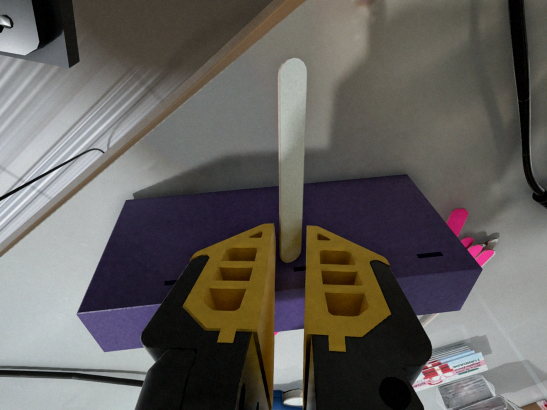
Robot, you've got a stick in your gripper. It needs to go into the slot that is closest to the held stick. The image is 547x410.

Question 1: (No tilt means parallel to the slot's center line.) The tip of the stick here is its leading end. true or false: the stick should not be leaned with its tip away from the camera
false
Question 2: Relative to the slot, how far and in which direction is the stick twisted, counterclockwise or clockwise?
It's twisted 22.0° counterclockwise.
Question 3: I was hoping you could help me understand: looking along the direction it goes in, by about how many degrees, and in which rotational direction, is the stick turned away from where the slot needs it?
22.0° counterclockwise
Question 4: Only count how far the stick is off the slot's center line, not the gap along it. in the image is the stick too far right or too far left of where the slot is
too far left
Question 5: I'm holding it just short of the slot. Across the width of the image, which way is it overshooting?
To the left.
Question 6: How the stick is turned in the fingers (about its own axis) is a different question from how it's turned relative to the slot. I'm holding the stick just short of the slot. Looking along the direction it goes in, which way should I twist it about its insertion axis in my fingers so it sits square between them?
Clockwise
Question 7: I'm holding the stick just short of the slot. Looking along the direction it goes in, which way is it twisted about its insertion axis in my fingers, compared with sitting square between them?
Counterclockwise
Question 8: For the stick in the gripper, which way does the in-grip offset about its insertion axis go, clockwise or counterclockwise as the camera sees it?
counterclockwise
